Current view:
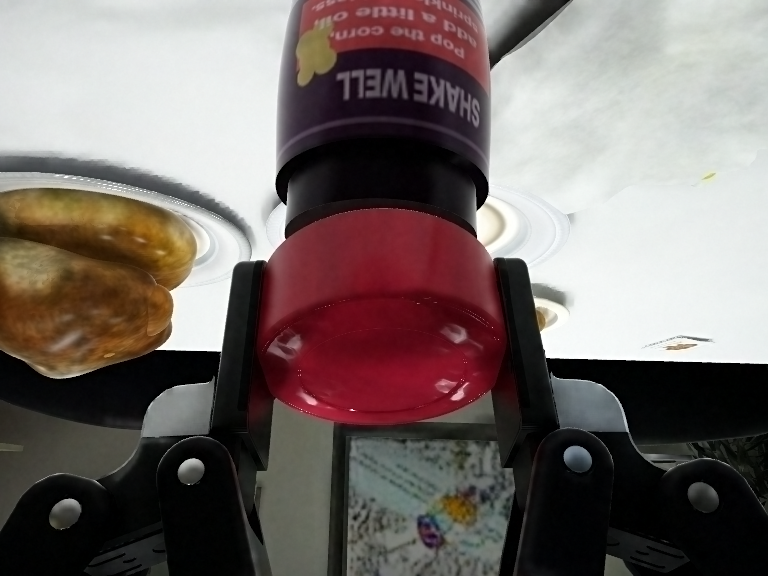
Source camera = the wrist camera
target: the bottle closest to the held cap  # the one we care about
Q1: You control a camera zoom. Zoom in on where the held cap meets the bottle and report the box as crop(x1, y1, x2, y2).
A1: crop(150, 140, 520, 510)
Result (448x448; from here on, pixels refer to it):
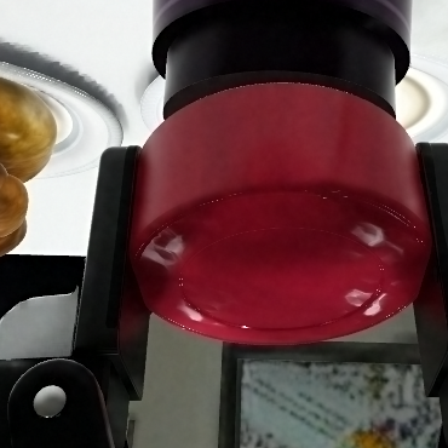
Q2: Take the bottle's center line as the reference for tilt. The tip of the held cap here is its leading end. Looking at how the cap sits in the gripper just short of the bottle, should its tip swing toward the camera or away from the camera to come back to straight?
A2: Its tip should swing 19.7° toward the camera.
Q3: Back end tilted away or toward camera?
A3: toward
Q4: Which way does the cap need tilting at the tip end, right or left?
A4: Right
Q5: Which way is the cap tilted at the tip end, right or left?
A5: Left
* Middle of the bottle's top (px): [279, 122]
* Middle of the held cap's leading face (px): [278, 180]
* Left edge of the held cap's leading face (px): [137, 182]
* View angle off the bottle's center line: 67.7 deg
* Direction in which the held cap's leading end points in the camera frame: [-0.03, -0.79, 0.61]
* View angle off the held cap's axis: 52.4 deg
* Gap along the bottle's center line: 11.0 mm
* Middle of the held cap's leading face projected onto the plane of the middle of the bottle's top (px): [279, 123]
